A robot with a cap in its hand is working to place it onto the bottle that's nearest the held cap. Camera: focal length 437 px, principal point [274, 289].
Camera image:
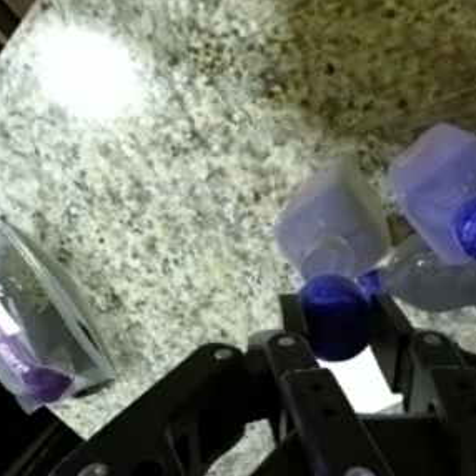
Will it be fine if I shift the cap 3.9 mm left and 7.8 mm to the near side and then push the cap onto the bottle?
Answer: No. That move goes the wrong way. Swing the cap's tail end 10.7° left and 2.9° to the far side, pivoting on its leading end. Move the cap 3.9 mm left and 7.8 mm to the far side. Then guide it straight on.
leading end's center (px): [329, 308]
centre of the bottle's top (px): [325, 271]
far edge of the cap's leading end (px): [325, 341]
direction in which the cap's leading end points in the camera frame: [-0.03, -0.39, 0.92]
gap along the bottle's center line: 57.9 mm
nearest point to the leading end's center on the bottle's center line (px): [318, 324]
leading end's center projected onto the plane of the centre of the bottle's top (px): [334, 258]
